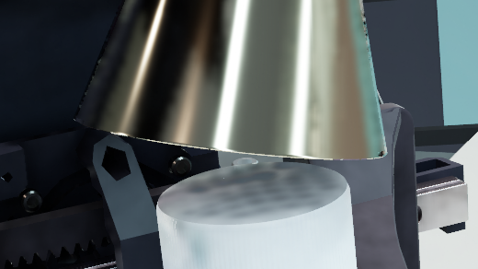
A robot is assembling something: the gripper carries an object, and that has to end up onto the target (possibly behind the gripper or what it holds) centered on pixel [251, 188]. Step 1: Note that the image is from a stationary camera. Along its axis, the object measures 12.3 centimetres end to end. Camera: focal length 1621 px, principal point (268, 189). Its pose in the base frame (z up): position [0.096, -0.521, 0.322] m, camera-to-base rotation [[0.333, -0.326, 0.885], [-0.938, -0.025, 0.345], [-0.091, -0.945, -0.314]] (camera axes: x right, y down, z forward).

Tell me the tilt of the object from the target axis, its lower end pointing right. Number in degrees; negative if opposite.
-12.2

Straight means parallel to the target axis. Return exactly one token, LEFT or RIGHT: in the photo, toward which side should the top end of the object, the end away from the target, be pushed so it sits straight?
LEFT

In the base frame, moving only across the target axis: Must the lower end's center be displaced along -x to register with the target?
No

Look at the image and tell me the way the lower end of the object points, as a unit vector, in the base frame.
[-0.24, 0.13, -0.96]

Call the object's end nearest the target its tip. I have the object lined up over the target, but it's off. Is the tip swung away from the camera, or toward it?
Toward the camera.

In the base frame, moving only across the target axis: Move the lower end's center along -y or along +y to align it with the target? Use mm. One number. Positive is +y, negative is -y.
-0.2

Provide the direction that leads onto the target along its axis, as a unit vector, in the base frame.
[0.00, 0.00, -1.00]

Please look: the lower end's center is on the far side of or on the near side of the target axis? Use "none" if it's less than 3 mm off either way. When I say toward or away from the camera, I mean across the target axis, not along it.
Near side

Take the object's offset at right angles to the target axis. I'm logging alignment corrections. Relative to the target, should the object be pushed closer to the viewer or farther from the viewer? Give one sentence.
It should be pushed farther from the viewer.

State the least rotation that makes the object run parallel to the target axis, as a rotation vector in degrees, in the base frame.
[-7, -14, 0]

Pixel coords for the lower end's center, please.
(230, 134)

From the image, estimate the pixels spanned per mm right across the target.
5.8

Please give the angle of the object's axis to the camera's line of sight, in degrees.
84.3 degrees

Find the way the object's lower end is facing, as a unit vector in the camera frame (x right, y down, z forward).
[-0.11, 0.98, 0.13]

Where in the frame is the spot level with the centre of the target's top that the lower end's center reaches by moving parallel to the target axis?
(237, 200)

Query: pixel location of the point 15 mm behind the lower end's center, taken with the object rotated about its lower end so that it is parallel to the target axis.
(221, 47)

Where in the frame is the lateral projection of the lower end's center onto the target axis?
(245, 123)

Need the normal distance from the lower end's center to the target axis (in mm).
6.6 mm
